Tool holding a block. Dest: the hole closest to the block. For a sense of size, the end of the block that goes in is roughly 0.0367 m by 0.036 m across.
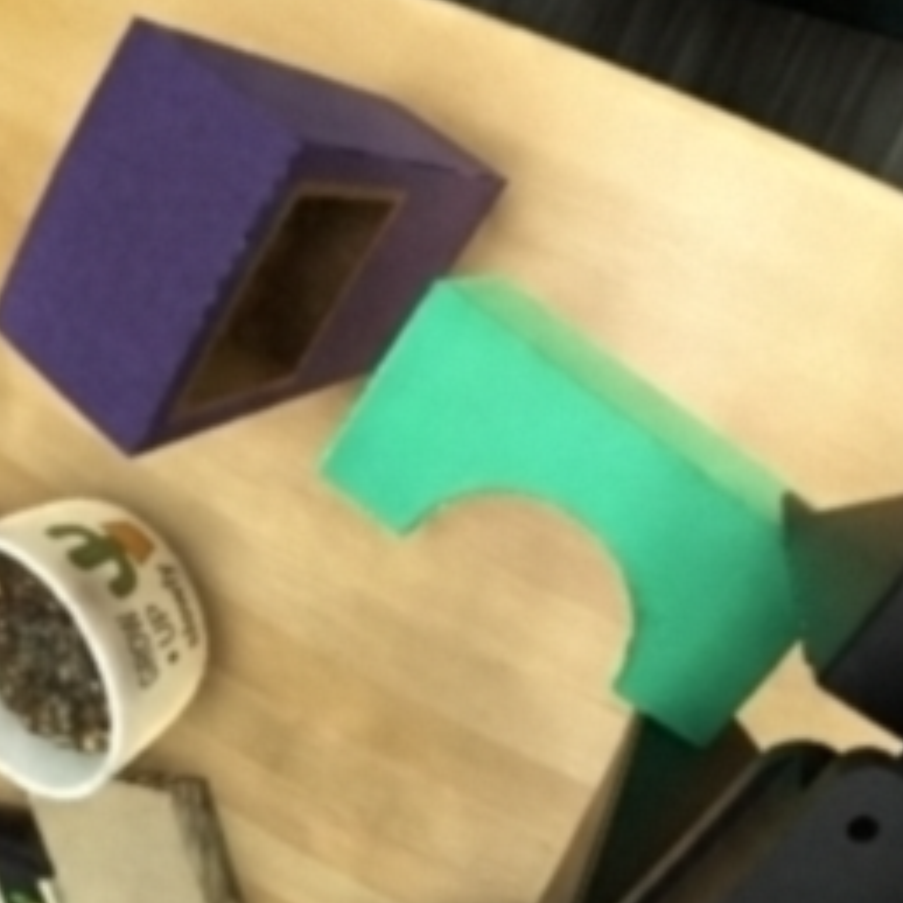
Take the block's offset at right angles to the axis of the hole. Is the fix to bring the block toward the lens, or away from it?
Away from the lens, 3.4 mm.

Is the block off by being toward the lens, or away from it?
Toward the lens, 3.4 mm.

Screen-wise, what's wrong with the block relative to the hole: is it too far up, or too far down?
It's too far up on the screen.

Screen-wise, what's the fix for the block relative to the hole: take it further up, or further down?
Take it further down on the screen.

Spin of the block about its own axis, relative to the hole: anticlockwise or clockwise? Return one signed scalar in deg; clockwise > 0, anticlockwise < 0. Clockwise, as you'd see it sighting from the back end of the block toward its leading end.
1.4

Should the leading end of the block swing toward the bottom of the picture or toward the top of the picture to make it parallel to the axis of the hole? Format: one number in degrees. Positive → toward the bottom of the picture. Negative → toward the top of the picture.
0.2

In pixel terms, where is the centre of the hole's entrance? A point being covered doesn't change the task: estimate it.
(294, 297)

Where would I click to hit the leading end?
(413, 364)

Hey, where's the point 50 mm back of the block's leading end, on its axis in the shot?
(654, 543)

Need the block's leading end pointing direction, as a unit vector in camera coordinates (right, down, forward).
[-0.81, -0.59, 0.02]

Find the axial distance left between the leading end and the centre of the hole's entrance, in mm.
25.6 mm

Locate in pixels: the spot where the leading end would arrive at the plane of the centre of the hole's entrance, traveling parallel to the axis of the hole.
(301, 277)
